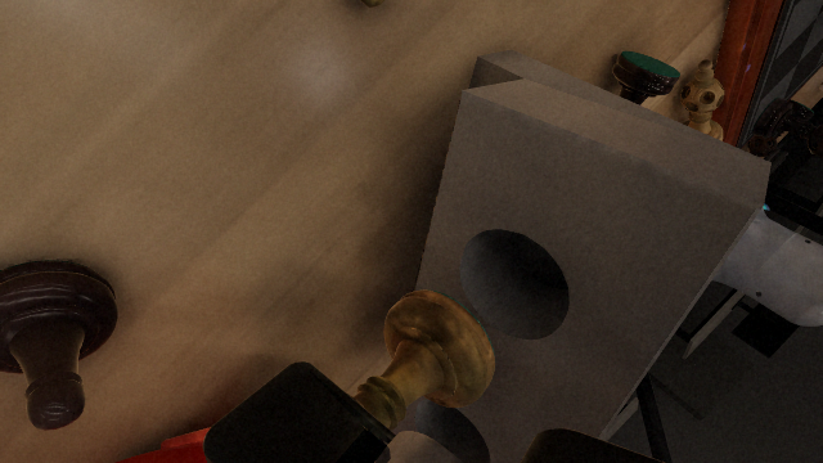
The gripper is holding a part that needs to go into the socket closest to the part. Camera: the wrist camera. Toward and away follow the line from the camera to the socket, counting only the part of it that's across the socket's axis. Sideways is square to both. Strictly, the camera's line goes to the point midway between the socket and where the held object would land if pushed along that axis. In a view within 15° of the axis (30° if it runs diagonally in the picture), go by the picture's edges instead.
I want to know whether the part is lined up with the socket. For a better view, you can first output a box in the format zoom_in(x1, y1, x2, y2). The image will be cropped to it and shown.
zoom_in(350, 170, 620, 440)
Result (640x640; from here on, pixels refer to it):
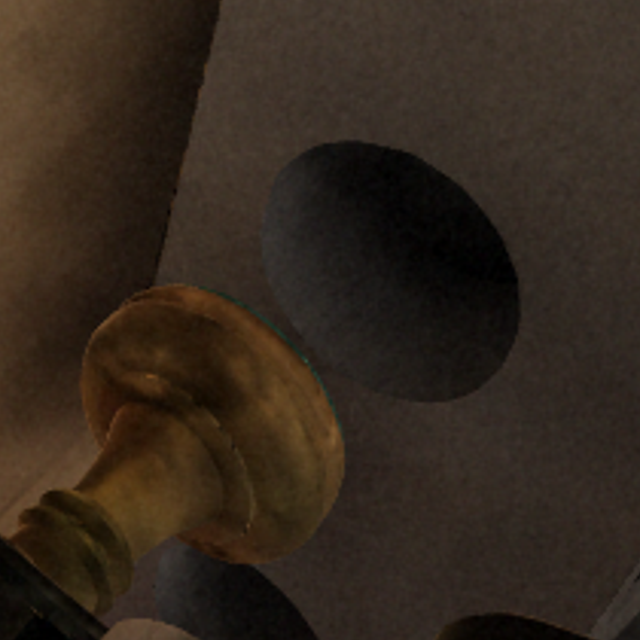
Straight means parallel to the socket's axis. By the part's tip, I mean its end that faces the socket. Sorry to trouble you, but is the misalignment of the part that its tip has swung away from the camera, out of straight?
No
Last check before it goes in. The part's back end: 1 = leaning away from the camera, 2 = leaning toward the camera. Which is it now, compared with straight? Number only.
1
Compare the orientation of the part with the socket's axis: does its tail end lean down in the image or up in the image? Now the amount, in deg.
1.6 degrees down
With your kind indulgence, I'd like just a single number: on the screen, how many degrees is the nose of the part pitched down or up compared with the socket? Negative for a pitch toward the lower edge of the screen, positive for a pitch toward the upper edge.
+1.6°
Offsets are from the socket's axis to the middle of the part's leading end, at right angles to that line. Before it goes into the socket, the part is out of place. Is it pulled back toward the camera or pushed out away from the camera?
Pushed out
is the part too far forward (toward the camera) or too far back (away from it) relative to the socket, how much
too far back, 12 mm
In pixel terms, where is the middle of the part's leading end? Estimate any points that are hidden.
[229, 400]
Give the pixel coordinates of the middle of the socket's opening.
[378, 274]
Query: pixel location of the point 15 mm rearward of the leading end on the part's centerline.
[149, 477]
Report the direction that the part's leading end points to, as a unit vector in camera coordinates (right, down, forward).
[0.62, -0.38, 0.69]
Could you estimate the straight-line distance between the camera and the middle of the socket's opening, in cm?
13.2 cm
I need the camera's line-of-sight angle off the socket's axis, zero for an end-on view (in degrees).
38.1
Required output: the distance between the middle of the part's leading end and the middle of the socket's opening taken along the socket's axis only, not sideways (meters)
0.020
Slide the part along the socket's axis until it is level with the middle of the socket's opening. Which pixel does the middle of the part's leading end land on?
[318, 321]
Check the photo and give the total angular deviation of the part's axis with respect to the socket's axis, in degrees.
3.2
